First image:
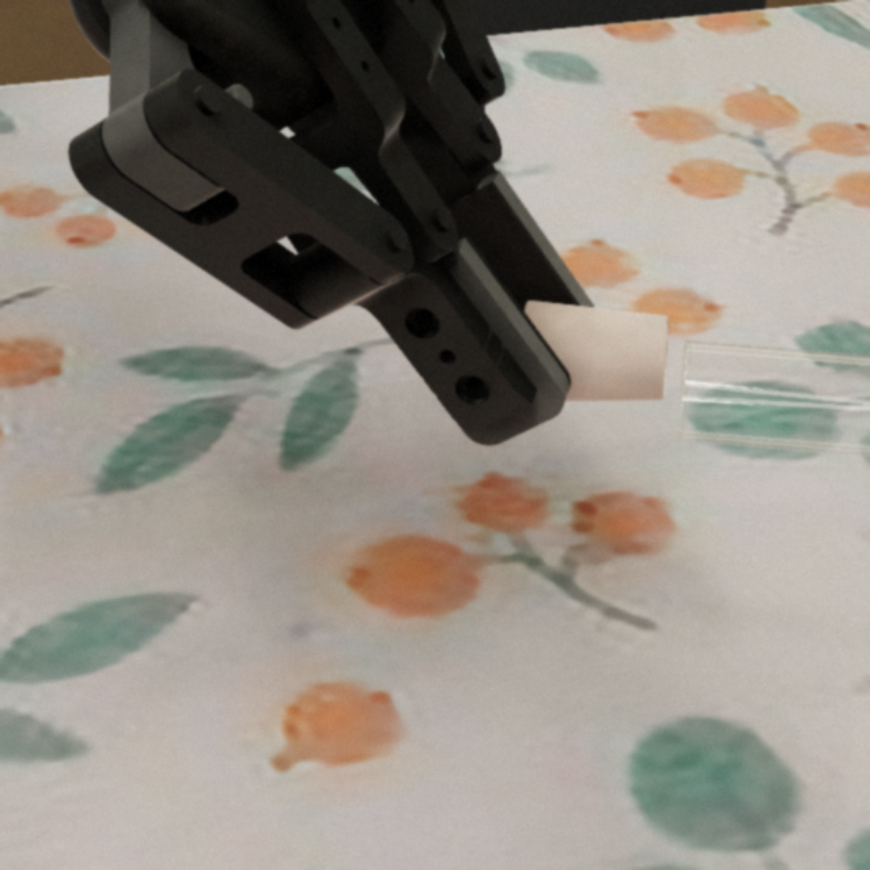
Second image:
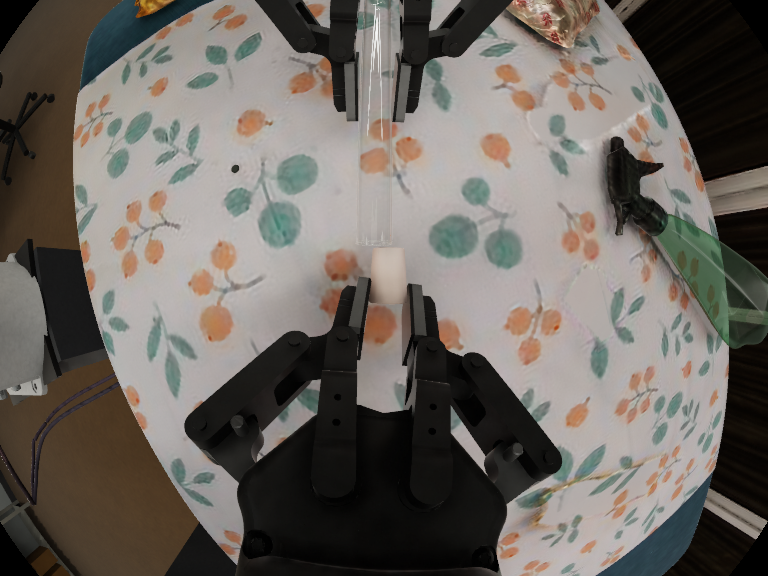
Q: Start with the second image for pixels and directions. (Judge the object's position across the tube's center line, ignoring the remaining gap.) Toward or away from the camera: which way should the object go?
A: Away from the camera
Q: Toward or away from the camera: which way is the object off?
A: Toward the camera
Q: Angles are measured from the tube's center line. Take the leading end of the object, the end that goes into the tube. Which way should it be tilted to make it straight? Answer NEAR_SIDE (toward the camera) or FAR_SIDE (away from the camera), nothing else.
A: FAR_SIDE
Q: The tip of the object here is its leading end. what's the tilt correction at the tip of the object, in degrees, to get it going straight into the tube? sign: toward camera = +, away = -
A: -2°
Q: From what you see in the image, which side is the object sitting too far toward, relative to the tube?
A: The right
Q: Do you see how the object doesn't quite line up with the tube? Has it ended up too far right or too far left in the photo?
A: It's ended up too far right.
